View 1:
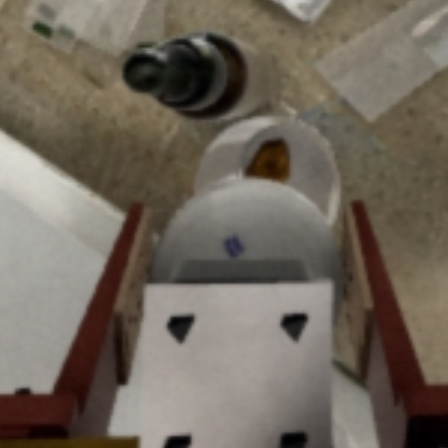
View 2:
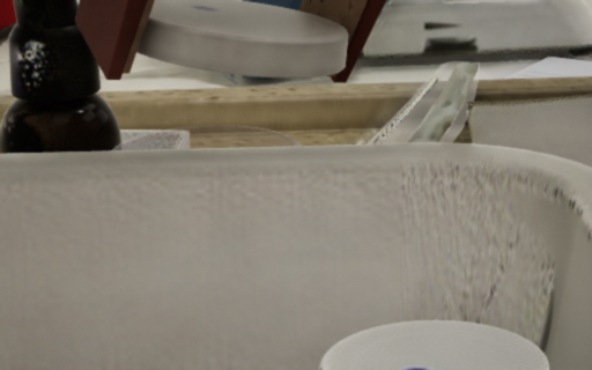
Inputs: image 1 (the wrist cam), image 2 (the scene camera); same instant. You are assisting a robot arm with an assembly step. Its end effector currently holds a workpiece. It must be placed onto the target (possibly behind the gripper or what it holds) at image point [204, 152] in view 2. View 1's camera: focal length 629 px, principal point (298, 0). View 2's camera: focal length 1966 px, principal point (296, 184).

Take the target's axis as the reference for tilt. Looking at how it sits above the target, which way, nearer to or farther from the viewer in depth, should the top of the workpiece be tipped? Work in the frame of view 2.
Toward the viewer
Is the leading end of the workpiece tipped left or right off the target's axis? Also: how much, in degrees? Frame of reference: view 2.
Left, 9°
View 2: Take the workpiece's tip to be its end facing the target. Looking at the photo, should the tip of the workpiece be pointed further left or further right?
It should be pointed further right.
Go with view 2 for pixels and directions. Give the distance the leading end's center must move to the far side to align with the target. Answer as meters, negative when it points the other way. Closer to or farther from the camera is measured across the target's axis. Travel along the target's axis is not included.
0.0166
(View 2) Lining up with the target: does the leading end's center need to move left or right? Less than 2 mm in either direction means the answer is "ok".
Left
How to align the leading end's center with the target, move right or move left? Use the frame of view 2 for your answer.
Left
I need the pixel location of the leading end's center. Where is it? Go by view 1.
(247, 274)
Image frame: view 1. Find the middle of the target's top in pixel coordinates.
(265, 191)
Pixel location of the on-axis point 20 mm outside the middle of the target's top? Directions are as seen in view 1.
(255, 201)
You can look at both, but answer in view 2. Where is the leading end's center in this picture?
(233, 52)
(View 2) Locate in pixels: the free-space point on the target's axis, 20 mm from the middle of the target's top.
(200, 76)
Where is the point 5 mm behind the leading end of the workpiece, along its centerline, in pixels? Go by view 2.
(236, 32)
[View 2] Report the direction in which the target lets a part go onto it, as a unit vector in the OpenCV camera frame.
[0.03, 0.95, 0.31]
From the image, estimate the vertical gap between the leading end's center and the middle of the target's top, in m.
0.0298 m
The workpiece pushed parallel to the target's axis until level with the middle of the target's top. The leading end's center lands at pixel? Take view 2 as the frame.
(239, 170)
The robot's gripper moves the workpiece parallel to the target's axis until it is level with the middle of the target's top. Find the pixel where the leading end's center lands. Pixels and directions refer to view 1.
(264, 249)
